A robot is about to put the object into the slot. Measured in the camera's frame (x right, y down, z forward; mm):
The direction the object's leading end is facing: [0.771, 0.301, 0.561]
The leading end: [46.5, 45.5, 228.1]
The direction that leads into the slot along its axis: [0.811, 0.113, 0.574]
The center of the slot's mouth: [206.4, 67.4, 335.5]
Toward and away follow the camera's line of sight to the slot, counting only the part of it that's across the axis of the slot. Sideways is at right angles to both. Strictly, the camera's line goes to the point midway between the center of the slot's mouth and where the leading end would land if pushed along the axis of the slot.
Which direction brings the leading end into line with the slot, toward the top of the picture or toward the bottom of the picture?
down

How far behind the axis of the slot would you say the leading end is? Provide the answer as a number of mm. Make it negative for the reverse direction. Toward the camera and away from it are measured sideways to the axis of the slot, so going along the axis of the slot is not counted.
+5

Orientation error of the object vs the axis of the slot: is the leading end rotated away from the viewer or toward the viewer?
away

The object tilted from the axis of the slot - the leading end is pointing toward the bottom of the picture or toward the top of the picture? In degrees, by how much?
10.8° down
